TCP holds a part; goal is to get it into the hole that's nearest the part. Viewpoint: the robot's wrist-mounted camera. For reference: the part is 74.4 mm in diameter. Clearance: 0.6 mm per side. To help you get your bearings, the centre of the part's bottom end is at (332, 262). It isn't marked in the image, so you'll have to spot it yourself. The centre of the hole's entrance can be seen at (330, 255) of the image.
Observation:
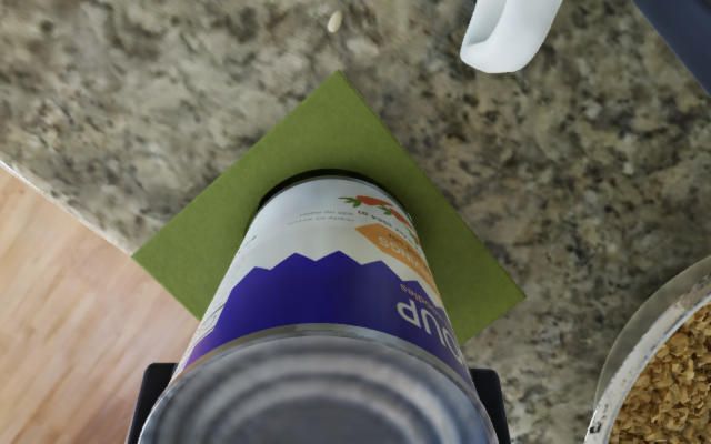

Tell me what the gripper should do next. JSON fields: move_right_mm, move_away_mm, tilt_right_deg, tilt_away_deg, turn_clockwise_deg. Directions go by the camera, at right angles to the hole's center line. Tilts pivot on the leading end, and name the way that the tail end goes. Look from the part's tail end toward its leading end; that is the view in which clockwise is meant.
{"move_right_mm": -1.1, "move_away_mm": -0.7, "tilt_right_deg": 0, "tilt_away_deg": -3, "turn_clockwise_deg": 0}
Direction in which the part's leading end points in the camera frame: [-0.02, -0.34, 0.94]
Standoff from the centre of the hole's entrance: 5 mm
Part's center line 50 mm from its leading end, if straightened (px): (328, 319)
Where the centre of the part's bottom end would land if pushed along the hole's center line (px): (332, 257)
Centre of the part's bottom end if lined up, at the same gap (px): (330, 260)
